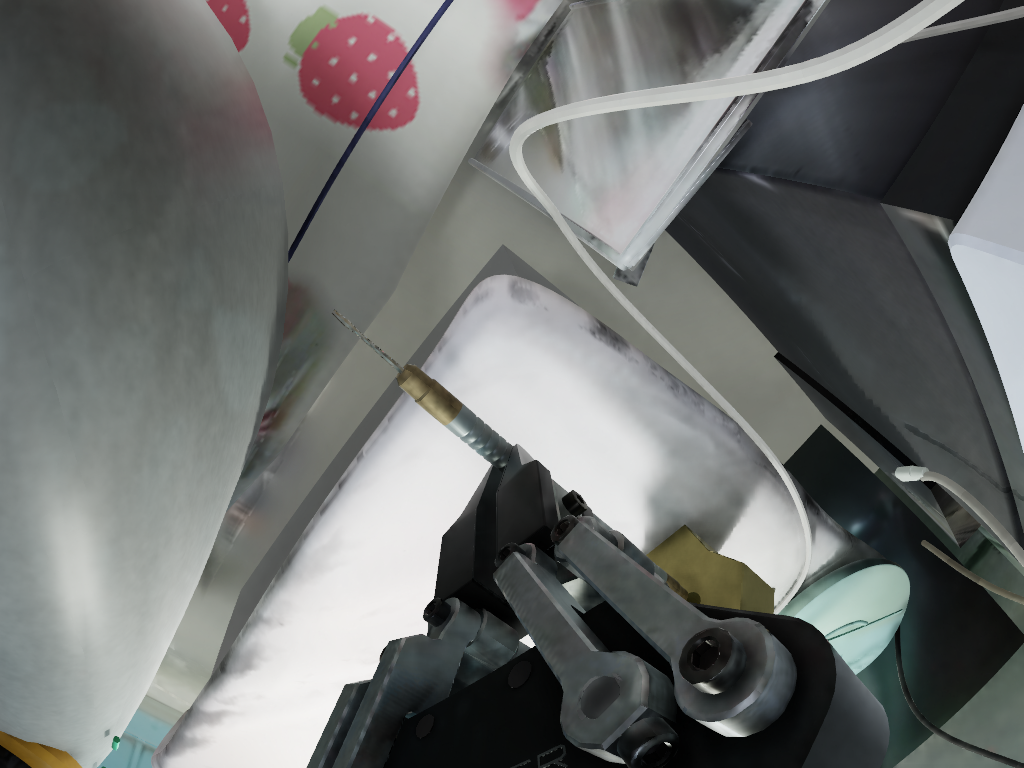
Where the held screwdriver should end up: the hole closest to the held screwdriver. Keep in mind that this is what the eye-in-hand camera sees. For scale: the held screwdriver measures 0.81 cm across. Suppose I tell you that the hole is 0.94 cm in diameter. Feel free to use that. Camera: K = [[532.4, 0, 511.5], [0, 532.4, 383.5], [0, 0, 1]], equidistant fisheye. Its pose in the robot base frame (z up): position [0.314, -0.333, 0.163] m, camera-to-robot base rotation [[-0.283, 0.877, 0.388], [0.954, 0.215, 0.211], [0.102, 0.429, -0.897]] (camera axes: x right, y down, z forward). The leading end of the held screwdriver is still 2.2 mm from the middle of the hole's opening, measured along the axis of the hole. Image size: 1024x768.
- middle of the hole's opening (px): (690, 603)
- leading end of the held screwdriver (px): (681, 598)
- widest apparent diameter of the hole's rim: 24 px
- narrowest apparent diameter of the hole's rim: 18 px
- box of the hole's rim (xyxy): [680, 592, 700, 614]
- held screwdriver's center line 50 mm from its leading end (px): (607, 540)
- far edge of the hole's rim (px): (682, 598)
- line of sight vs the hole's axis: 39 deg
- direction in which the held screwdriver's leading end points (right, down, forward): [0.69, 0.63, 0.36]
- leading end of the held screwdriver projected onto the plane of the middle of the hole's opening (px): (684, 600)
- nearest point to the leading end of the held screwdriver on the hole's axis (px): (687, 601)
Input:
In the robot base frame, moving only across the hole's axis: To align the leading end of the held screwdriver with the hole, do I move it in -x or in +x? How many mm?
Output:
-x, 1.4 mm
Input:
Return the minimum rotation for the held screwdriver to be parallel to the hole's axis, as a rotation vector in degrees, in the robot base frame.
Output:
[-1, 0, 2]
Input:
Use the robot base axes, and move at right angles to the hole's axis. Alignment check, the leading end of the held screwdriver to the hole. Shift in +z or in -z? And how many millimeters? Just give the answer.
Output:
+z, 2.9 mm
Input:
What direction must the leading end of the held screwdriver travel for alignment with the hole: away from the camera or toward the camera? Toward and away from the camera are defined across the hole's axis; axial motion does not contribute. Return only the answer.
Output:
toward
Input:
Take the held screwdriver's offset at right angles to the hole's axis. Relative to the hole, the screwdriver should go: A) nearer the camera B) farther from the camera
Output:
A
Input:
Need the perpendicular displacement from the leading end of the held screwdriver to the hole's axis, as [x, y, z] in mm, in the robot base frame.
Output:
[-1.4, 0.7, 2.9]
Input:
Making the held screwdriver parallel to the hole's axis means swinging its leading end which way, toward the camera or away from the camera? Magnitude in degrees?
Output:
0 deg
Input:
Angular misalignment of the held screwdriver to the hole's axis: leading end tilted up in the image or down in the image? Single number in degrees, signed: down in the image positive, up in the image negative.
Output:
+2
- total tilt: 2 deg
